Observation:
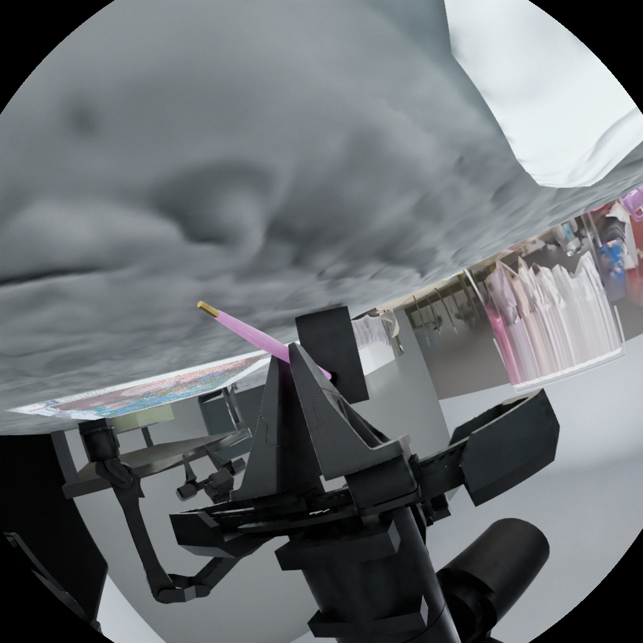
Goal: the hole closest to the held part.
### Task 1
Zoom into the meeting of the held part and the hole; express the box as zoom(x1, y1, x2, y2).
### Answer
zoom(240, 340, 340, 440)
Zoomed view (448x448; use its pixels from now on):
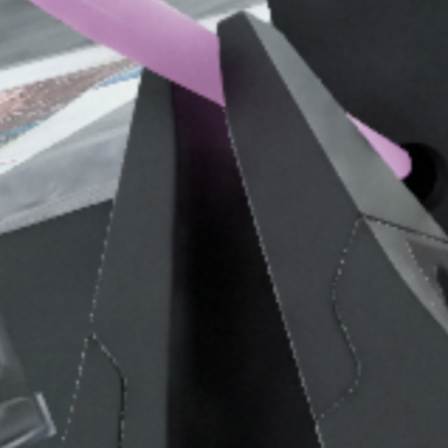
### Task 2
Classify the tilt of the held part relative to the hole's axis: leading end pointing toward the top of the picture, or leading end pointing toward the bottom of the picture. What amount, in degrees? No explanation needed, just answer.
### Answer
Down, 12°
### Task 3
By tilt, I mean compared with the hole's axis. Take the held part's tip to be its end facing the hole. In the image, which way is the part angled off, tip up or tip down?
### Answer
Tip down
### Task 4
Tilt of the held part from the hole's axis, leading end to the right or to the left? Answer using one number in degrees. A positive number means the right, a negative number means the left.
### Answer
24
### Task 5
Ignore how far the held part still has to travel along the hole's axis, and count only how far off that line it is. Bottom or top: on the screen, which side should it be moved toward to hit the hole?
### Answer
bottom
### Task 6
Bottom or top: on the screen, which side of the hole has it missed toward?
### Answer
top
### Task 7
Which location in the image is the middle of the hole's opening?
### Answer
(414, 179)
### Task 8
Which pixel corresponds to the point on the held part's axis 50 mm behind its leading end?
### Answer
(246, 86)
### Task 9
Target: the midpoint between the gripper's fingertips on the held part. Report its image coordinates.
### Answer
(213, 34)
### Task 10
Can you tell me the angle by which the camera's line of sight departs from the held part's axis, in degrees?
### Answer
25°
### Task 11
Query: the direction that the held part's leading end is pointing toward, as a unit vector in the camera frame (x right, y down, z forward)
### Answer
[0.40, 0.38, 0.84]
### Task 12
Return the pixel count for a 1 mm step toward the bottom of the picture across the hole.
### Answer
6.1
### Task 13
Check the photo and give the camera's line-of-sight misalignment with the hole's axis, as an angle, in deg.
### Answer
4°
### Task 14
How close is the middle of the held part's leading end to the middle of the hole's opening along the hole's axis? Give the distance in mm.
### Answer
Can't tell exactly when looking along the axis: probably 0 to 17 mm. A side view would settle it.
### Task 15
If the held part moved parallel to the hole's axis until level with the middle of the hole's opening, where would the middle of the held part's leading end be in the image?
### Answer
(396, 165)
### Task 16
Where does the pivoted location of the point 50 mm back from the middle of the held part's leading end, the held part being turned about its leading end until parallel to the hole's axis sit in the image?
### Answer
(415, 172)
